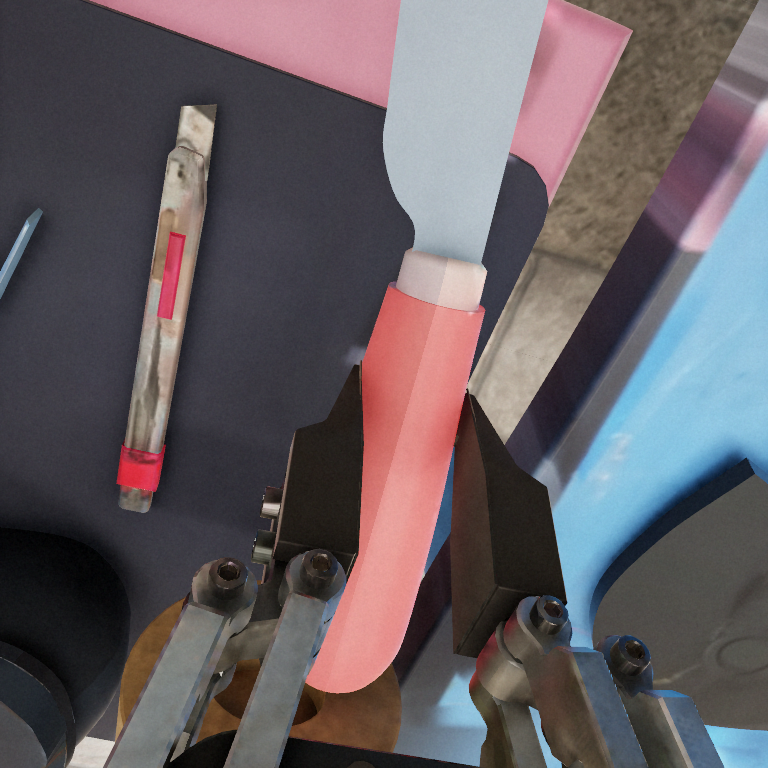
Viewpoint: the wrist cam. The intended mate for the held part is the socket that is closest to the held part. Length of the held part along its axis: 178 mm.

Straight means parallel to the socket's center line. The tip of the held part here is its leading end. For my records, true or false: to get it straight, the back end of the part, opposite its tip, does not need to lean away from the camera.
True
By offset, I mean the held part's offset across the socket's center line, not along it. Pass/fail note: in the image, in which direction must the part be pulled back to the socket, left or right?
Left
